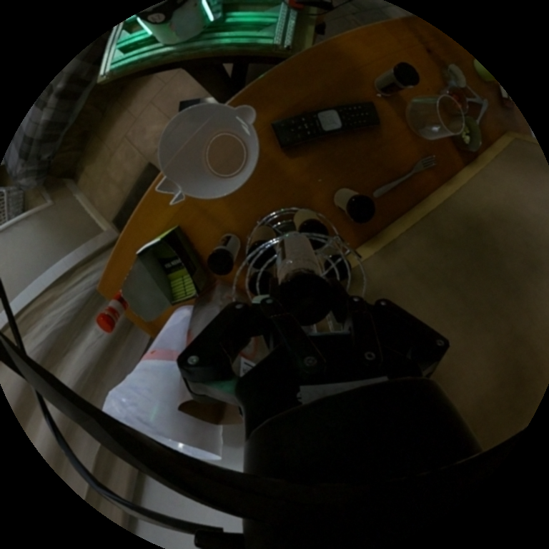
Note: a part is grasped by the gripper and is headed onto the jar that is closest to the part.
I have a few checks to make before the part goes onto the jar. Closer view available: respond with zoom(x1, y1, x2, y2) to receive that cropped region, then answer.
zoom(270, 240, 370, 340)
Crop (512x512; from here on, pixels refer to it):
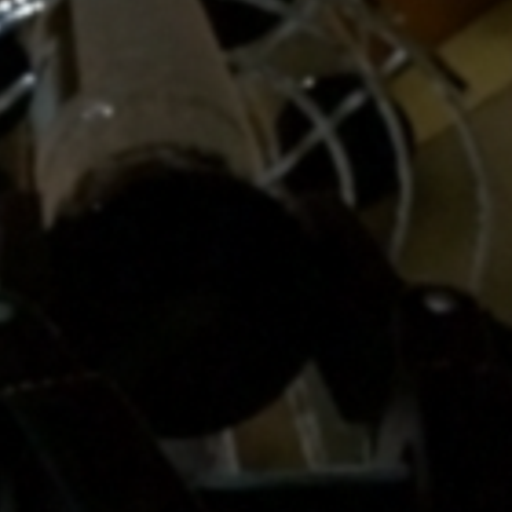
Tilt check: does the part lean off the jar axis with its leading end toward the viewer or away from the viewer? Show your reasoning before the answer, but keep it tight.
If it were straight, the part would be seen about 38° from end-on
It's seen about 24° from end-on
Its back end leans 38 - 24 = 14° toward the viewer, so its leading end points away from the viewer
Answer: Away
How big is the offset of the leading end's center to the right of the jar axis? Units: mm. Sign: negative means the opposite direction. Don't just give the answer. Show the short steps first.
Leading end at [172, 283], jar at [153, 196]
Gap along the axis ≈ 25.9 mm
Pushed straight on, it lands at [155, 198]
Its miss has a component of 1.8 px to the right
Scale that way ≈ 5.46 px/mm
Offset = 1.8 / 5.46 = 0.3 mm
Answer: 0.3
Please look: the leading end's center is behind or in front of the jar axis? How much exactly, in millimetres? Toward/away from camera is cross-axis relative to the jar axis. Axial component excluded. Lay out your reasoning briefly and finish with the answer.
Leading end at [172, 283], jar at [153, 196]
Gap along the axis ≈ 25.9 mm
Pushed straight on, it lands at [155, 198]
Its miss has a component of 2.2 px away from the viewer
Scale that way ≈ 4.59 px/mm
Offset = 2.2 / 4.59 = 0.5 mm
Answer: 0.5 mm behind
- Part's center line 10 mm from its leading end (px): [181, 308]
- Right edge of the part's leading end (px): [306, 251]
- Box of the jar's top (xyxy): [39, 94, 264, 287]
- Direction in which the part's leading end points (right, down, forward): [0.00, -0.29, 0.96]
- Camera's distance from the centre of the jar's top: 19.1 cm
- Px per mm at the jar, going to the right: 5.5
